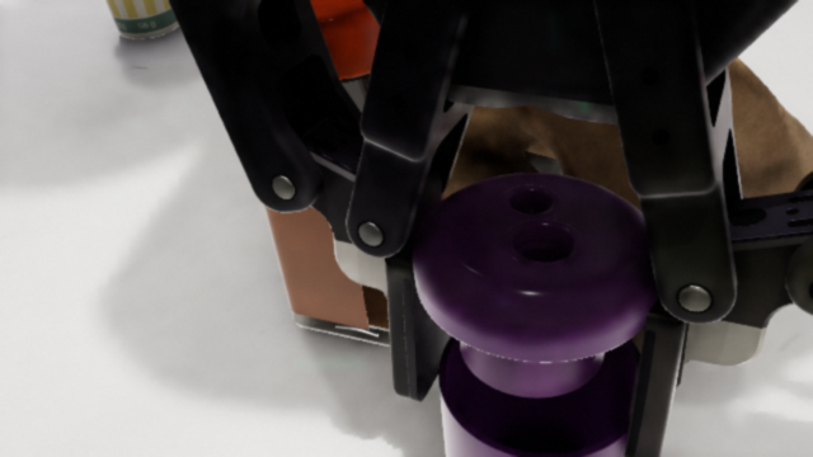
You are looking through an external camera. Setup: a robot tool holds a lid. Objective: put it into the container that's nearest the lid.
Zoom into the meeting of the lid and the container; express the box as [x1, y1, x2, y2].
[300, 77, 680, 457]
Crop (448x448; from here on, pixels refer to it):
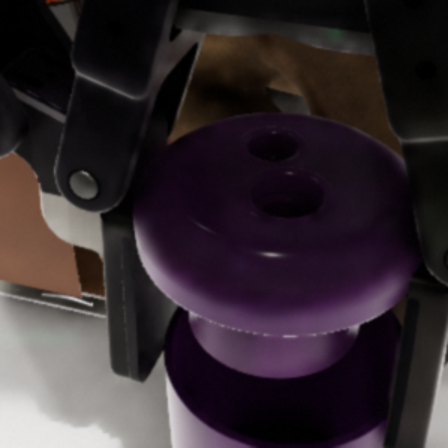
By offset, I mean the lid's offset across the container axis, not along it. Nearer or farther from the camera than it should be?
farther
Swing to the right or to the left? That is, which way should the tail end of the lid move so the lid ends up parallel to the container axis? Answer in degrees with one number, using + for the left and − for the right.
1
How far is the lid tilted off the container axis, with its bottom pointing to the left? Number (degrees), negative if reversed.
1
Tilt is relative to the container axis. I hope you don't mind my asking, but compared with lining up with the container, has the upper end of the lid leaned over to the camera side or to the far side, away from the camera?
Far side
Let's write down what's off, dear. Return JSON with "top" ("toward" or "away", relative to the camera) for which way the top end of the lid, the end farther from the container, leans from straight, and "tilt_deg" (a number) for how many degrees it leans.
{"top": "away", "tilt_deg": 4}
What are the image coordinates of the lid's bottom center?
(272, 313)
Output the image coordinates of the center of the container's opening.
(285, 346)
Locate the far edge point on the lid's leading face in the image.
(274, 258)
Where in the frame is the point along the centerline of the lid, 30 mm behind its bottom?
(280, 173)
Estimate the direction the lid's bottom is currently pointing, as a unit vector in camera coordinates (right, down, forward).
[0.05, 0.81, 0.59]
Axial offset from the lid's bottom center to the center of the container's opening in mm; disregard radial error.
6.3 mm
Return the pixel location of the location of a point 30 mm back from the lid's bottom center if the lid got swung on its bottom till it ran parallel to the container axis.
(275, 181)
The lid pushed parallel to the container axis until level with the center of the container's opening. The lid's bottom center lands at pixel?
(272, 337)
